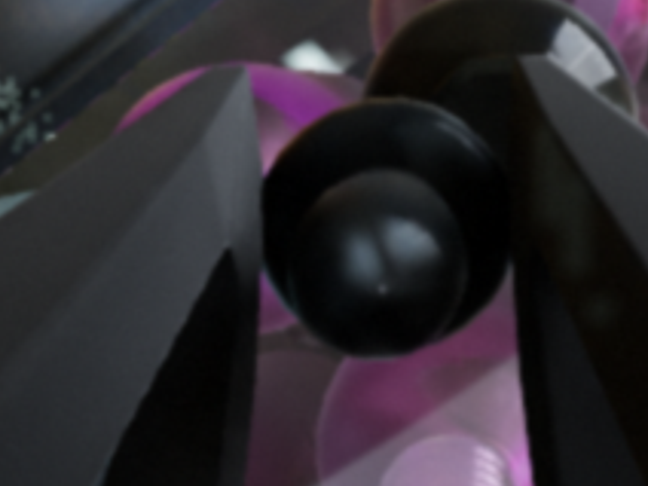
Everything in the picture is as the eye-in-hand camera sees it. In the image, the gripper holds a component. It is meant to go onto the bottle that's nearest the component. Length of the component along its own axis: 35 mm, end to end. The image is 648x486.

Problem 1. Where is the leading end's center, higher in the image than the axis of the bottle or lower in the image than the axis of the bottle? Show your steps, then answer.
Leading end at [389, 211], bottle at [503, 139]
Gap along the axis ≈ 3.3 mm
Pushed straight on, it lands at [392, 206]
Its miss has a component of 67.0 px toward the bottom of the picture
Scale that way ≈ 10.08 px/mm
Offset = 67.0 / 10.08 = 6.6 mm
Answer: lower
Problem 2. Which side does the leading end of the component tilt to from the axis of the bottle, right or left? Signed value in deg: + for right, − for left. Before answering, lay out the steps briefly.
Leading end at [389, 211]
30 mm back along its center line: [375, 275]
If it were straight, that would be at [344, 272]
The difference has a component of 30.7 px right
At about 15.59 px/mm, that's 30.7 / 15.59 = 2.0 mm
Its back end leans asin(2.0 / 30) = 4° that way, so its leading end points left
Answer: -4
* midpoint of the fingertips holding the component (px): [382, 126]
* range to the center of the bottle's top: 9.4 cm
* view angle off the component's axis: 8°
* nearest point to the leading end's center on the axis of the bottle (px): [503, 141]
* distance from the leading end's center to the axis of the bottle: 12.7 mm
